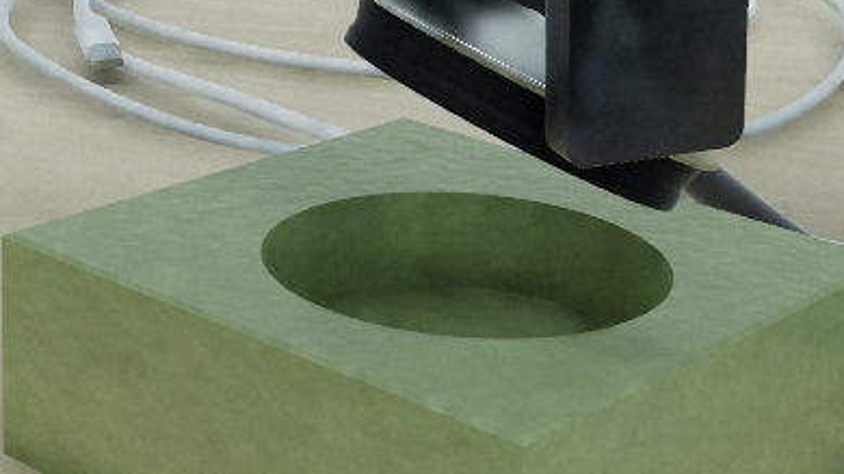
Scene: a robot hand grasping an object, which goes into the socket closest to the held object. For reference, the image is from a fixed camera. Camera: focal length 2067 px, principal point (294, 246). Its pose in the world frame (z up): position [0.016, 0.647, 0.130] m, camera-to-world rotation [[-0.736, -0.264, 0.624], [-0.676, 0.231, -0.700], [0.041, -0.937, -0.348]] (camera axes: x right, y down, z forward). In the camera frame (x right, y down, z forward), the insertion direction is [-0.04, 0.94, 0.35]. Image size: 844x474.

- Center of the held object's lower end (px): (507, 124)
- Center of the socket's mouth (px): (466, 258)
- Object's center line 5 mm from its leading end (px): (526, 88)
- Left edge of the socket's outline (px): (262, 242)
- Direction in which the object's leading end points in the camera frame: [-0.45, 0.87, 0.18]
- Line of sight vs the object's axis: 85°
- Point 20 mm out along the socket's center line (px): (476, 115)
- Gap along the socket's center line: 22.5 mm
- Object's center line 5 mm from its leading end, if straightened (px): (510, 85)
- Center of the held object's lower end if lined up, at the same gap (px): (478, 96)
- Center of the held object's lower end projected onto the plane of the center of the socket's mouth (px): (493, 292)
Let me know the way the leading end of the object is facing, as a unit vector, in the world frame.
[0.22, 0.38, -0.90]
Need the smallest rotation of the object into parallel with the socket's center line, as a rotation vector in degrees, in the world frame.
[-23, 13, 0]
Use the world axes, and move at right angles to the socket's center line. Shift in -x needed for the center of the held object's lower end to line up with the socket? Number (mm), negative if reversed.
-10.0
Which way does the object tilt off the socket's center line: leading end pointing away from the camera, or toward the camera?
Toward
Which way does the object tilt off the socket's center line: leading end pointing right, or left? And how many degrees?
Left, 23°
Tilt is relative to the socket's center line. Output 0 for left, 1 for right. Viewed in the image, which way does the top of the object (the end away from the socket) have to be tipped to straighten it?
0
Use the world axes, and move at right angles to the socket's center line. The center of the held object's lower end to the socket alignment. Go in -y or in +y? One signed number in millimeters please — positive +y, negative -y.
-7.1
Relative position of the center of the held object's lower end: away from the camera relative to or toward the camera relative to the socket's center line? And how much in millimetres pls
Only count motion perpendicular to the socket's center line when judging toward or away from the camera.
Toward, 11.7 mm
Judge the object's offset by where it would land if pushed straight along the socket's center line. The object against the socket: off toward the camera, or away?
toward the camera
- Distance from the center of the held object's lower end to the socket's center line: 12.3 mm
